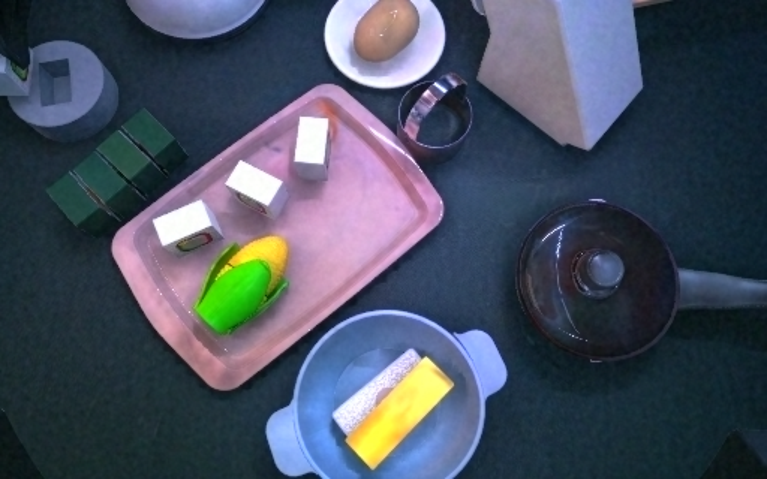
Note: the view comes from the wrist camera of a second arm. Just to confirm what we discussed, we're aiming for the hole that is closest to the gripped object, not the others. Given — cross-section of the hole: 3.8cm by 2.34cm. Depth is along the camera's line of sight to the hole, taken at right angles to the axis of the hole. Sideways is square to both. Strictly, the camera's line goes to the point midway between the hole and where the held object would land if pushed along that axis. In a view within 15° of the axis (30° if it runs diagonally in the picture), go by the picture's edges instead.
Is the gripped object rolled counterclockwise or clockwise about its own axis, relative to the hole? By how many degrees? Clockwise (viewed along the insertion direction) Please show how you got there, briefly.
Across its bottom, its midline runs from [1, 73] to [31, 74]
Matched to the hole, that would run from [1, 75] to [31, 72]
So it's rolled about 9° clockwise
Final answer: 9° clockwise
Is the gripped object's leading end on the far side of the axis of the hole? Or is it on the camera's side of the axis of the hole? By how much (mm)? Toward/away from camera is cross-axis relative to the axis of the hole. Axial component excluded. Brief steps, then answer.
Bottom at [16, 73], hole at [54, 82]
Gap along the axis ≈ 7.3 mm
Pushed straight in, it lands at [22, 78]
Its miss has a component of 23.5 px away from the camera
Scale that way ≈ 1.16 px/mm
Offset = 23.5 / 1.16 = 20.3 mm
Final answer: 20.3 mm to the far side
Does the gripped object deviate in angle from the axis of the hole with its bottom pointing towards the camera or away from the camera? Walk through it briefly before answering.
Bottom at [16, 73]
20 mm back along its center line: [3, 60]
If it were straight, that would be at [0, 59]
The difference has a component of 2.3 px towards the camera
At about 1.21 px/mm, that's 2.3 / 1.21 = 1.9 mm
Its upper end leans asin(1.9 / 20) = 5° that way, so its bottom points away from the camera
Final answer: away
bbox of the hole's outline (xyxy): [37, 58, 72, 107]
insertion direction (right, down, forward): [-0.02, 0.26, 0.97]
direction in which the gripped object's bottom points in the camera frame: [-0.11, 0.22, 0.97]
